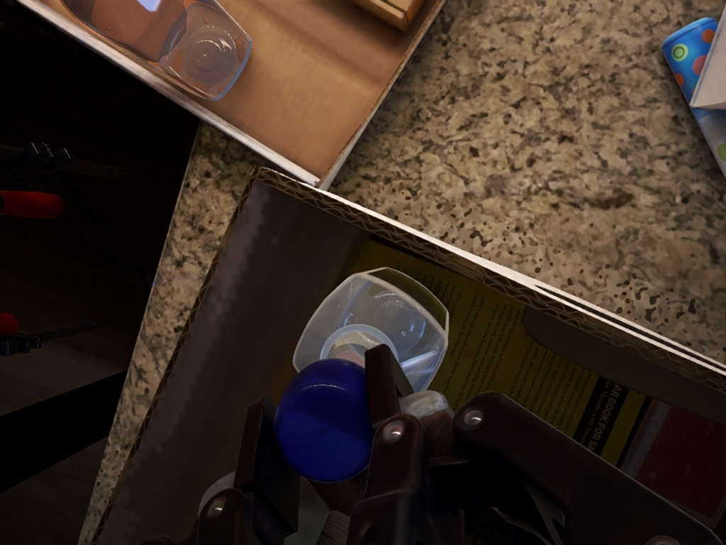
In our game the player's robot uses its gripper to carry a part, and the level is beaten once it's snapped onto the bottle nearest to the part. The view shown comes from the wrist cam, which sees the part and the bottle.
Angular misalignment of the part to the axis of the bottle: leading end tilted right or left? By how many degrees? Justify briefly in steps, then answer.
Leading end at [336, 404]
20 mm back along its center line: [326, 432]
If it were straight, that would be at [321, 423]
The difference has a component of 4.5 px right
At about 3.6 px/mm, that's 4.5 / 3.6 = 1.2 mm
Its rear end leans asin(1.2 / 20) = 3° that way, so its leading end points left
Answer: 3° left
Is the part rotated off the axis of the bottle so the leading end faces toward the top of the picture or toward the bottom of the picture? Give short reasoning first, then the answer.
Leading end at [336, 404]
20 mm back along its center line: [326, 432]
If it were straight, that would be at [321, 423]
The difference has a component of 9.2 px toward the bottom of the picture
At about 3.64 px/mm, that's 9.2 / 3.64 = 2.5 mm
Its rear end leans asin(2.5 / 20) = 7° that way, so its leading end points toward the top of the picture
Answer: Up
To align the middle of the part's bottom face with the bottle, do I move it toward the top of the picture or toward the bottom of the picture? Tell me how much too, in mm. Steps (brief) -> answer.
Leading end at [336, 404], bottle at [351, 373]
Gap along the axis ≈ 46.6 mm
Pushed straight on, it lands at [359, 373]
Its miss has a component of 0.2 px toward the bottom of the picture
Scale that way ≈ 2.59 px/mm
Offset = 0.2 / 2.59 = 0.1 mm
Answer: 0.1 mm up
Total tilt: 8°
